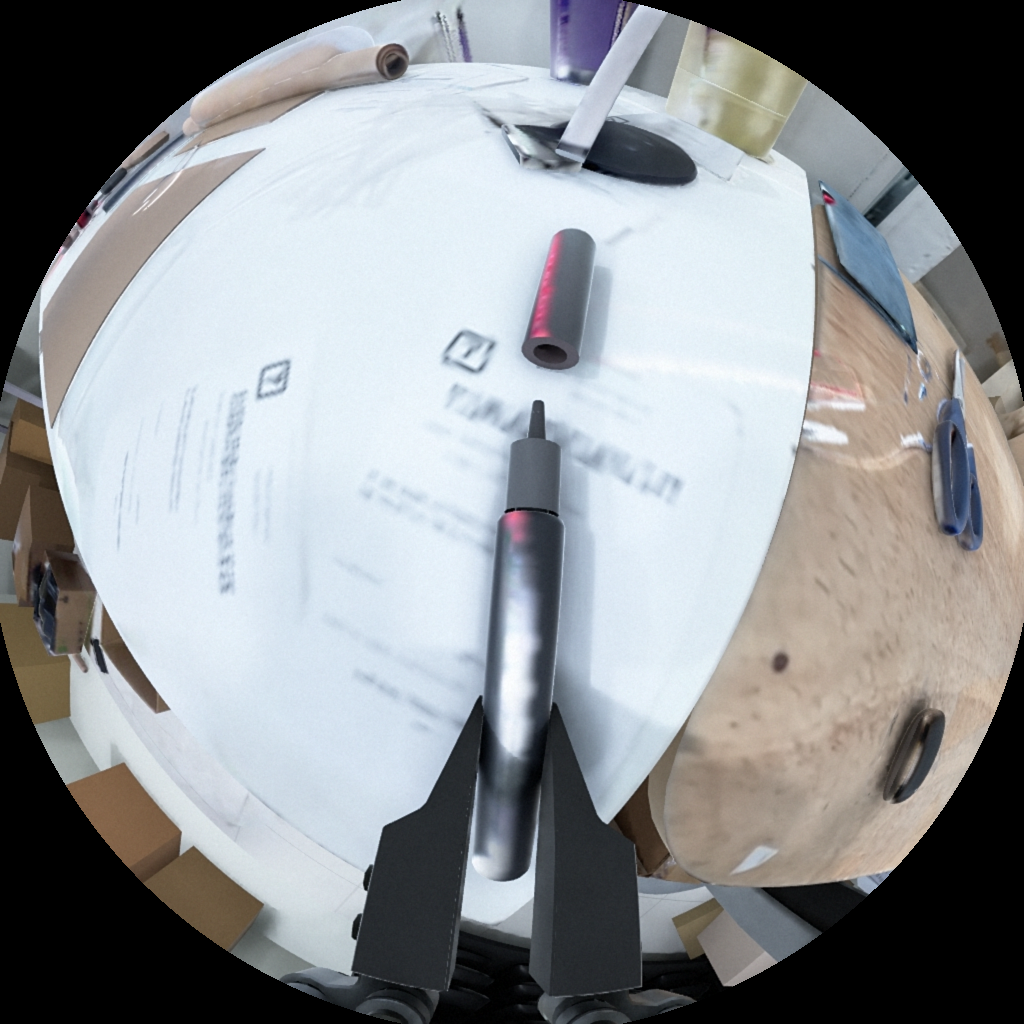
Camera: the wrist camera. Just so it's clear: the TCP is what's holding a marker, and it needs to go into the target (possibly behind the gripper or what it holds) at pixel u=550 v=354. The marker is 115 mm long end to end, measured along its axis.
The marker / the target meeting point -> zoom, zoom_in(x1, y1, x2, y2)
zoom_in(420, 300, 690, 570)
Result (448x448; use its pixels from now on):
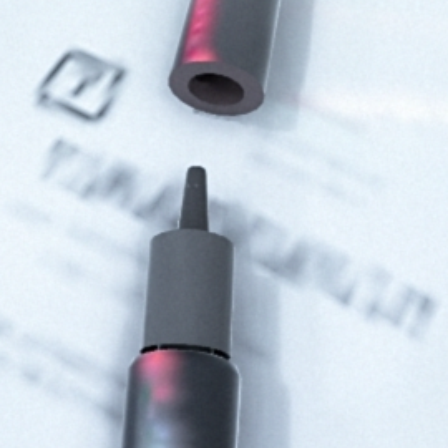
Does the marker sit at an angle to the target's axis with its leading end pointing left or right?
Left
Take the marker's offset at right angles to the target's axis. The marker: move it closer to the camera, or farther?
Farther
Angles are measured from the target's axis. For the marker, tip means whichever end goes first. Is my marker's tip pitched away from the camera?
Yes.
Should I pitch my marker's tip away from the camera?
No.
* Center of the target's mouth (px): (216, 89)
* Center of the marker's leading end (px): (196, 169)
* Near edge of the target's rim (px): (219, 74)
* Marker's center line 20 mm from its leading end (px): (188, 300)
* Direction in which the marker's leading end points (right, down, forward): [0.08, -0.97, 0.23]
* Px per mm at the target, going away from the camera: 3.4
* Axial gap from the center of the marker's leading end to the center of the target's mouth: 15.6 mm
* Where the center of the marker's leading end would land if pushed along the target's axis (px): (215, 82)
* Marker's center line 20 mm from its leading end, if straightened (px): (167, 301)
